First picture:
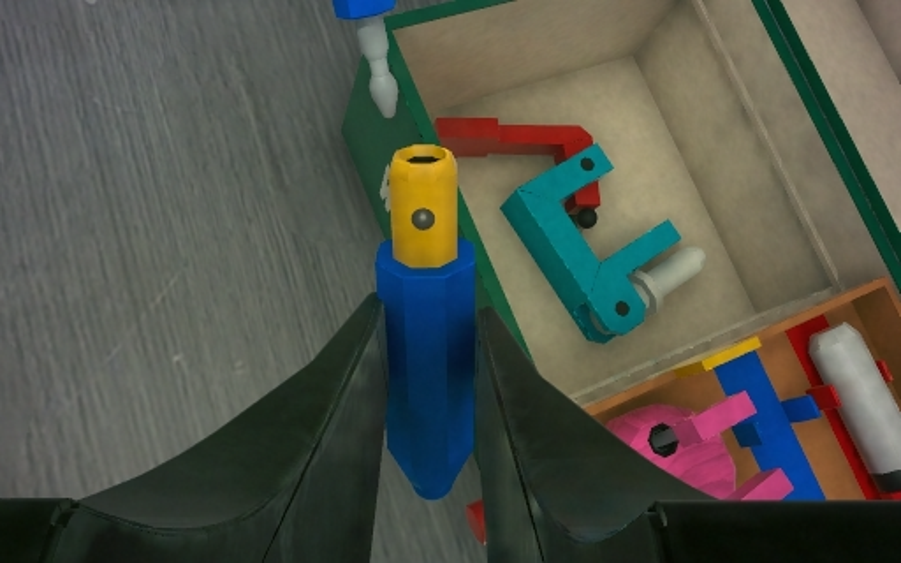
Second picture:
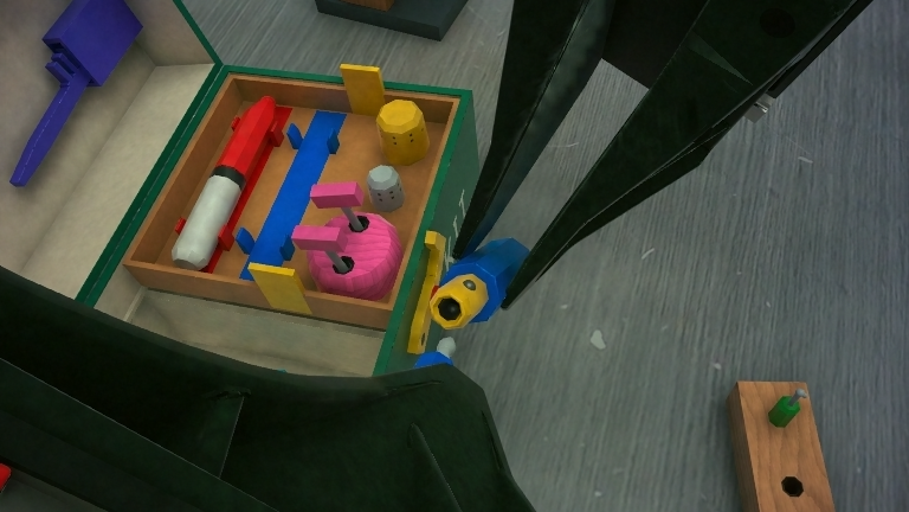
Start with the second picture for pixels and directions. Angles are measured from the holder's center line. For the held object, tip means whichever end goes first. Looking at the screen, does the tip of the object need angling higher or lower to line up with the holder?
Lower

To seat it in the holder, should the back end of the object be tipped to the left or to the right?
left

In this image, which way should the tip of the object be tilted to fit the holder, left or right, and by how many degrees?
Right, 7 degrees

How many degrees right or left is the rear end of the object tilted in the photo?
7° right.

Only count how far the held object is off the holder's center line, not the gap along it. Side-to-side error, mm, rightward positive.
3 mm

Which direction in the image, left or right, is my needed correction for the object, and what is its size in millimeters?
Left, 3 mm

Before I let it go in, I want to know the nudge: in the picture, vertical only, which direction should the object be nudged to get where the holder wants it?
Up

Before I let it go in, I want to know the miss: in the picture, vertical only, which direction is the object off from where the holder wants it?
Down
